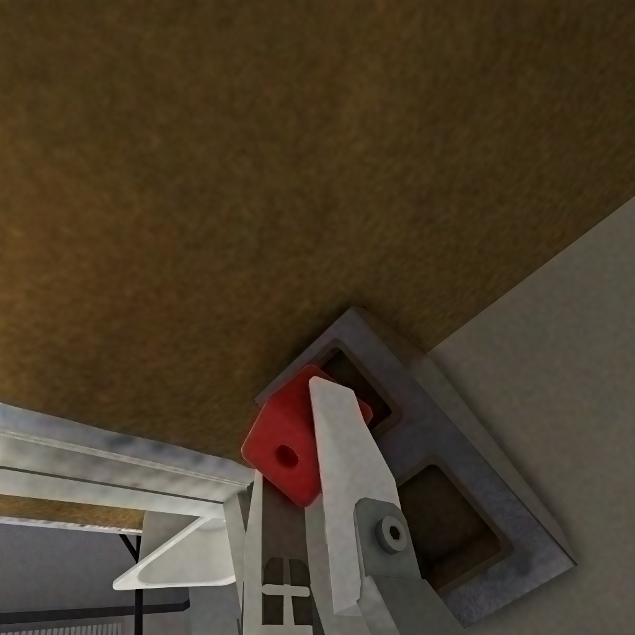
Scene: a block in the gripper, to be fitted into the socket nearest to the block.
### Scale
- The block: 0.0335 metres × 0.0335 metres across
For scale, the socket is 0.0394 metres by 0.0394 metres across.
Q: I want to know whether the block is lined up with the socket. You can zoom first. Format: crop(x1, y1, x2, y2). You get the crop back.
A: crop(170, 290, 420, 540)
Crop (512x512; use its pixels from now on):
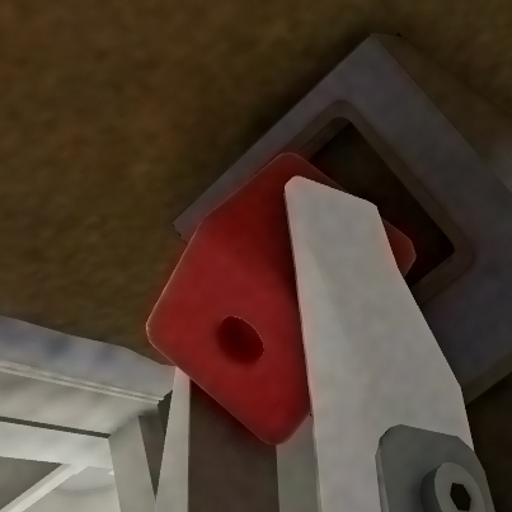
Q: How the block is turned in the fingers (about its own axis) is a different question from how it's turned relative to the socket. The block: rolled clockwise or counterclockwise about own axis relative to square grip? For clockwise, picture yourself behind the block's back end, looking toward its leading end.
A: Counterclockwise
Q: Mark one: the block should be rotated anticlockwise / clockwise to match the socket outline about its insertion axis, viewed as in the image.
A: clockwise
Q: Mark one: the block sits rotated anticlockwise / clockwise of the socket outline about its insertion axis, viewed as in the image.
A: anticlockwise
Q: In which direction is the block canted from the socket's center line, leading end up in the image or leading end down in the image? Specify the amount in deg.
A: Up, 17 deg
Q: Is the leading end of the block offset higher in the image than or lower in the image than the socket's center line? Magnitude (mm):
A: 0 mm
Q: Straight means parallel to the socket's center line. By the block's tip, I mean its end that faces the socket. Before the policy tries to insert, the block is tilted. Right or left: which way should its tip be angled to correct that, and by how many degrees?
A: Left, 5 degrees
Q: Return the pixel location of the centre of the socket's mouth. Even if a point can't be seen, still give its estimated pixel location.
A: [335, 235]
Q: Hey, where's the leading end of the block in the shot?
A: [319, 246]
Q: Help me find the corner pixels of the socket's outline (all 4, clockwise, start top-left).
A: [222, 219], [341, 110], [461, 254], [328, 361]
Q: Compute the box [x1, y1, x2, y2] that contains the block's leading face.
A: [229, 143, 423, 344]
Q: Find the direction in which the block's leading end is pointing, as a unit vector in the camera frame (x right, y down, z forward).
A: [0.44, -0.27, 0.86]
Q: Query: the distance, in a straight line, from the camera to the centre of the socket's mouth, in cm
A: 17.3 cm
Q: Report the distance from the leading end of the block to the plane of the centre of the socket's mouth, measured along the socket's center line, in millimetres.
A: 10 mm
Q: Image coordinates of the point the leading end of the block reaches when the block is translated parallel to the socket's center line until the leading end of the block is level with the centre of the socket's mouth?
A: [335, 236]
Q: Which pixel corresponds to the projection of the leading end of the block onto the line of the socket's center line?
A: [319, 245]
